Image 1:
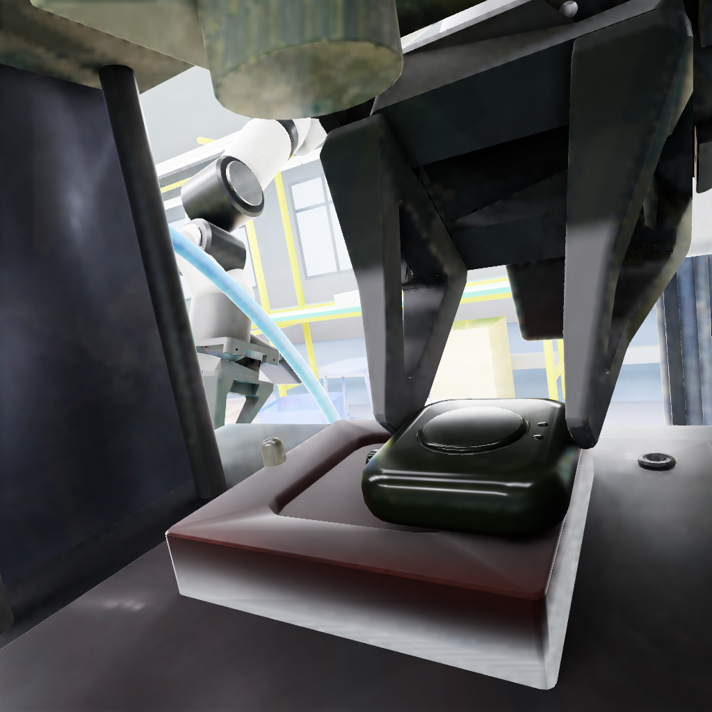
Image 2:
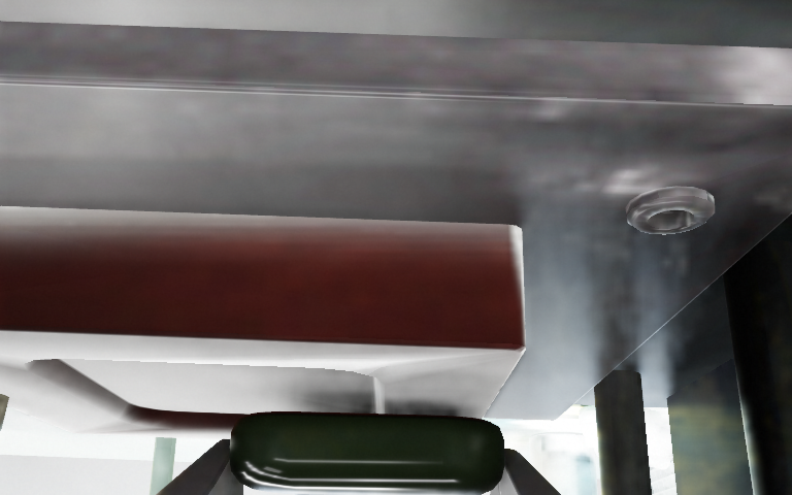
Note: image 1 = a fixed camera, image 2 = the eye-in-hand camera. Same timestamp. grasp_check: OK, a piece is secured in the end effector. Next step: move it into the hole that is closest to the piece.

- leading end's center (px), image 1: (478, 474)
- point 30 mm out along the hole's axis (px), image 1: (376, 349)
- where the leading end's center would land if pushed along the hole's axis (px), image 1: (479, 483)
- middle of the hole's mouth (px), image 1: (396, 469)
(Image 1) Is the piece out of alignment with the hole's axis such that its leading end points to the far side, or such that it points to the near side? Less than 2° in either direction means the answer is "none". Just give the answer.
far side
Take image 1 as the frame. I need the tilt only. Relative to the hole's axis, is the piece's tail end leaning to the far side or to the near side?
near side
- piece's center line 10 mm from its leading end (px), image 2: (368, 493)
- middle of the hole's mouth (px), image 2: (231, 404)
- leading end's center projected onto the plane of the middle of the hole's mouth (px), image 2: (371, 415)
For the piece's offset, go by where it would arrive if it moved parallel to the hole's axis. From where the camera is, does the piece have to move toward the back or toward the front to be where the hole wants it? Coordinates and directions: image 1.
back
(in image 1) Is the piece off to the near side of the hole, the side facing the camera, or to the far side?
near
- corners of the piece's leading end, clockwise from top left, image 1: (430, 429), (585, 432), (561, 551), (352, 522)
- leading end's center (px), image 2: (371, 428)
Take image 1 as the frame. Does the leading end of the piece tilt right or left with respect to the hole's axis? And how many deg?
right, 1°
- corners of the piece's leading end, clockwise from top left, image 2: (222, 408), (511, 415), (475, 442), (272, 436)
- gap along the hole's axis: 2.1 mm
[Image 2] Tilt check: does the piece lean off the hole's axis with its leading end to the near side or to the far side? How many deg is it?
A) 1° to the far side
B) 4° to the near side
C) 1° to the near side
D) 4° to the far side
B
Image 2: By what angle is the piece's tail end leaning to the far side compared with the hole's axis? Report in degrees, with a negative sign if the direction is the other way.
4
